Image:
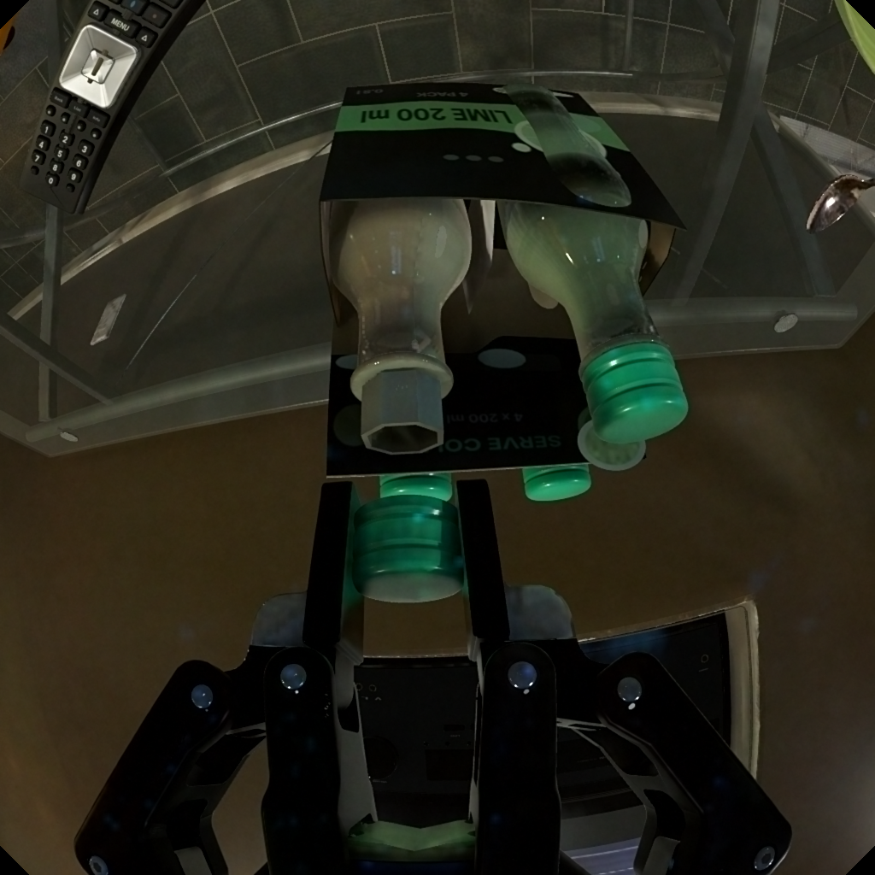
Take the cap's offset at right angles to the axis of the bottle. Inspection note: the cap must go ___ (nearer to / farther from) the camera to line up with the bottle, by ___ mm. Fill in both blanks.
Nearer to, 4 mm
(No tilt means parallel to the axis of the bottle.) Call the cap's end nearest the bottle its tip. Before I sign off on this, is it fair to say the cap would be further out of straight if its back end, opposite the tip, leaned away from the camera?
No
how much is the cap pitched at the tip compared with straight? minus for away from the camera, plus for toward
-15°
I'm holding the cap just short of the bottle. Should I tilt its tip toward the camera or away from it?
Toward the camera.
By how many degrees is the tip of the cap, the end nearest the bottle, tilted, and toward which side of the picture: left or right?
2° to the right
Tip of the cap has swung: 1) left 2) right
2
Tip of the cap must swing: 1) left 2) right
1
